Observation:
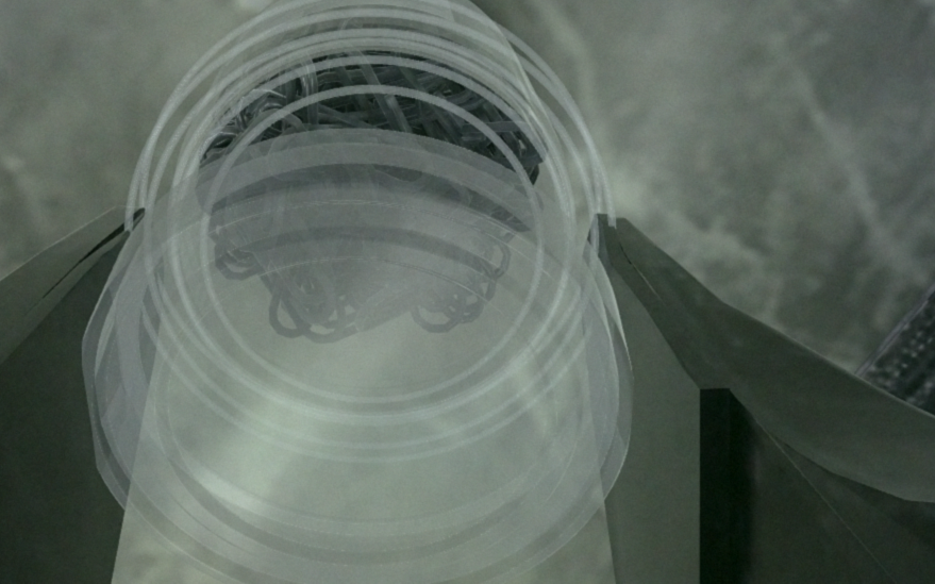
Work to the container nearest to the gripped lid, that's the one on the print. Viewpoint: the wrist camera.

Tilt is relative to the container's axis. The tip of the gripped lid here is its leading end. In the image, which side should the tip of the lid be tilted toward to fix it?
Left

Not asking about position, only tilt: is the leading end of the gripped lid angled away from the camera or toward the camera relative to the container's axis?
Toward

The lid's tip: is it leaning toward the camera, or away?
toward

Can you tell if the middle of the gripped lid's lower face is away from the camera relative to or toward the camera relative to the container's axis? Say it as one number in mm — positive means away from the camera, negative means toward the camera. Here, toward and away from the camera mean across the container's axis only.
8.0

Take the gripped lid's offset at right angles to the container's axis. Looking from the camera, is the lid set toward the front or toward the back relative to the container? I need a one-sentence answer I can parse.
It is set toward the back.

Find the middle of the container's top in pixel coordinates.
(373, 255)

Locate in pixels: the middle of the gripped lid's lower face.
(363, 357)

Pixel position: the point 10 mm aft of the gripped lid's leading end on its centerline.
(357, 414)

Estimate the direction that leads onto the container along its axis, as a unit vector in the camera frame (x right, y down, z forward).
[-0.06, -0.38, 0.92]

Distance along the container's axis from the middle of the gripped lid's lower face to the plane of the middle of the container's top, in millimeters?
11.0 mm

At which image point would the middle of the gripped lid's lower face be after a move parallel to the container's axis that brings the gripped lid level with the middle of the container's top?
(363, 315)

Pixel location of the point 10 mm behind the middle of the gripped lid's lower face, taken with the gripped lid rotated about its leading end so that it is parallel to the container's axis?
(362, 401)

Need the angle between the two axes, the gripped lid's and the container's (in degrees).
10°
